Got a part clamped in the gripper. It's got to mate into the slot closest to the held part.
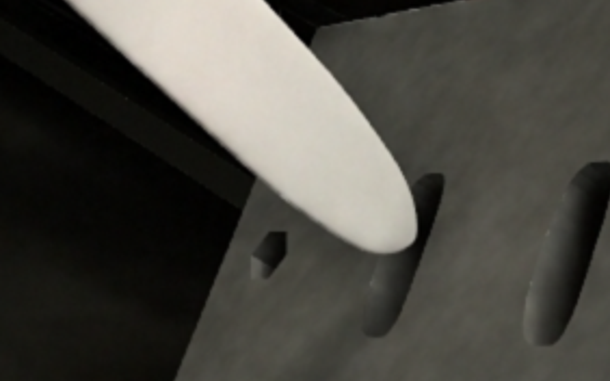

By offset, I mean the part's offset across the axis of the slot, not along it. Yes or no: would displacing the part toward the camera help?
No
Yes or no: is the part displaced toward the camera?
Yes
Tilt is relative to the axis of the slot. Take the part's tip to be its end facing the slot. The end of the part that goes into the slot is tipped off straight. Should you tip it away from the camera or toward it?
toward
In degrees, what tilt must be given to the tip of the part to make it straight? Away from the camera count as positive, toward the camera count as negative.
-4°
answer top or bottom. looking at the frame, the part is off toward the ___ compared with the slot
top
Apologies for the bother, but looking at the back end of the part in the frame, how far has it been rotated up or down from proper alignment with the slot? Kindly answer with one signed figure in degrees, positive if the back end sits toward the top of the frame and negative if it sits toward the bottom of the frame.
+9°
